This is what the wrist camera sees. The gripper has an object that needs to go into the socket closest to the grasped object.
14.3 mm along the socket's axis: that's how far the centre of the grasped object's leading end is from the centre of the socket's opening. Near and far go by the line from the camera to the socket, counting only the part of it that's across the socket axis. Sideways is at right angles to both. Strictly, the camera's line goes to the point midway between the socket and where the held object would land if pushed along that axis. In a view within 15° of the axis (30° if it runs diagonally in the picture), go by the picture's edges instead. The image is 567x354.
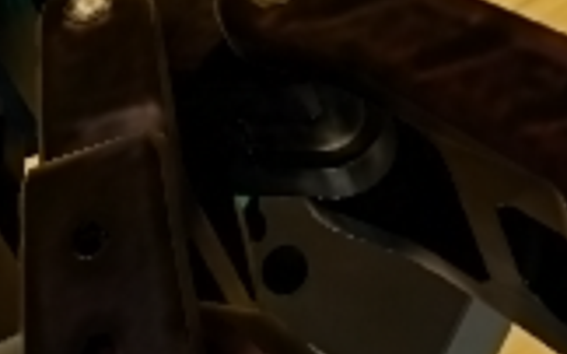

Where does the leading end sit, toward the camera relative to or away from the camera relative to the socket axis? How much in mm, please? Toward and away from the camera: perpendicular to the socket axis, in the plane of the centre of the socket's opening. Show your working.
Leading end at (251, 230), socket at (284, 269)
Gap along the axis ≈ 14.3 mm
Pushed straight in, it lands at (286, 269)
Its miss has a component of 1.4 px toward the camera
Scale that way ≈ 4.73 px/mm
Offset = 1.4 / 4.73 = 0.3 mm
Final answer: toward, 0.3 mm
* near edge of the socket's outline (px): (299, 286)
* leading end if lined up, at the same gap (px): (249, 230)
